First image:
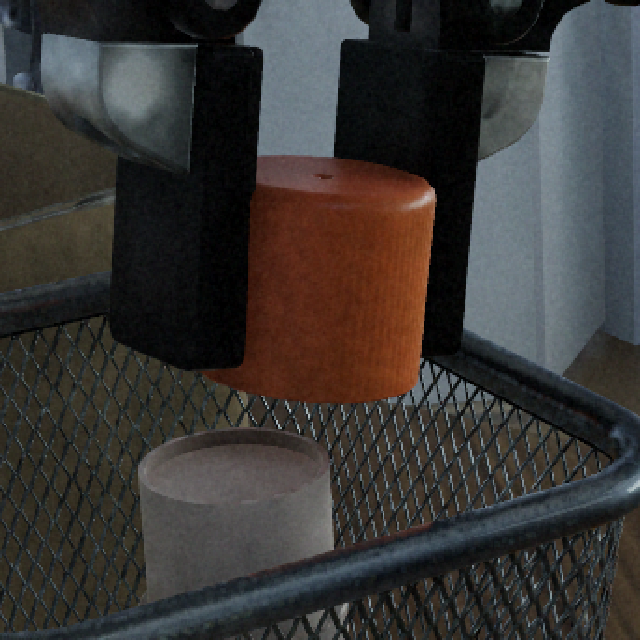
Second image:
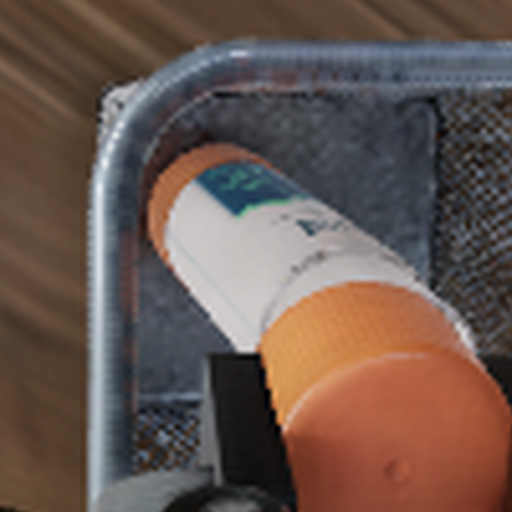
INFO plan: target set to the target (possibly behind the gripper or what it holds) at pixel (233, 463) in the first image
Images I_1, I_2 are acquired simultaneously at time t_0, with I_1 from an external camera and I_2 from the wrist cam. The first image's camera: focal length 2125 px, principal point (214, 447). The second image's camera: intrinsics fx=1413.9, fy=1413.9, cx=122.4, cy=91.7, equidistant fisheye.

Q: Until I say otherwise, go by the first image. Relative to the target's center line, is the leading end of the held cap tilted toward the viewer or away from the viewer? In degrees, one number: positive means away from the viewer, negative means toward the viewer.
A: -5
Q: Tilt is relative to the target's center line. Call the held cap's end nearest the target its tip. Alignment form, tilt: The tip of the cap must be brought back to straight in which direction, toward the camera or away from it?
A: The tip must be brought back 5° away from the camera.
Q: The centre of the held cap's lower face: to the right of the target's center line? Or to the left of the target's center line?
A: right
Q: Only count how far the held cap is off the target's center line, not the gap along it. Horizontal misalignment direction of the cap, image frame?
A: right
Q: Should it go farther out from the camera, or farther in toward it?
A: Farther in toward the camera, 2 mm.
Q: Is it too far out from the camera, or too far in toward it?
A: Too far out from the camera, 2 mm.
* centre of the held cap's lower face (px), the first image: (305, 370)
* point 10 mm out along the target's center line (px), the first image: (229, 389)
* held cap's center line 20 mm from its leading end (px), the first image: (320, 211)
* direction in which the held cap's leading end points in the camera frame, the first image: [-0.07, 0.95, 0.31]
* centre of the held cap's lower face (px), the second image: (357, 390)
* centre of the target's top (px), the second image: (394, 379)
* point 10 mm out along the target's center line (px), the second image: (423, 404)
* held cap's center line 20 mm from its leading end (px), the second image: (389, 454)
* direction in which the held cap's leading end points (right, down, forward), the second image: [-0.01, -0.14, 0.99]
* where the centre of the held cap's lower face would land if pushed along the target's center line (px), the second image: (328, 362)
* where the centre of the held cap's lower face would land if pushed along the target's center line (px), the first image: (309, 453)
